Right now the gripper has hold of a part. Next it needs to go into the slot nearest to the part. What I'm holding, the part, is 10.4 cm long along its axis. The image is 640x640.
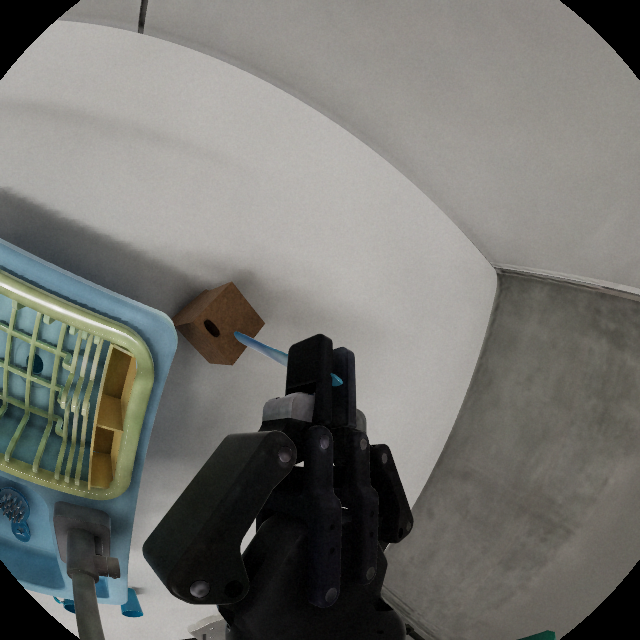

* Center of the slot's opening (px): (211, 328)
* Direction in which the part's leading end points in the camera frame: [-0.66, -0.15, 0.74]
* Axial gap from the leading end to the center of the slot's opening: 20.6 mm
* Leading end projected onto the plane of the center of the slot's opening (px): (222, 336)
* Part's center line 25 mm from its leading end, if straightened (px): (256, 333)

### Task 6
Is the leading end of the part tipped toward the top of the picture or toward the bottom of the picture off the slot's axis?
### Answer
Up

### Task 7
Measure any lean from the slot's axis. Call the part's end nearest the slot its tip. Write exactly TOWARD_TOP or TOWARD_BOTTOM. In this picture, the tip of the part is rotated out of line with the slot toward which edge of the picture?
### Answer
TOWARD_TOP

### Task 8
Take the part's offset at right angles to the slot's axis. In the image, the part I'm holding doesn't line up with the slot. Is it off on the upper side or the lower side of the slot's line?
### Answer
lower

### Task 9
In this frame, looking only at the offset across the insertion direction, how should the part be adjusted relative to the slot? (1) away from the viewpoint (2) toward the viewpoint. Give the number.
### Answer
2

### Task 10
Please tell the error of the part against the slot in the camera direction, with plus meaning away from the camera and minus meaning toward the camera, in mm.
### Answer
+8.3 mm

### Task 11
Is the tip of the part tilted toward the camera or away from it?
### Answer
away

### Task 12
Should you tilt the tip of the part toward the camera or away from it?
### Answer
toward
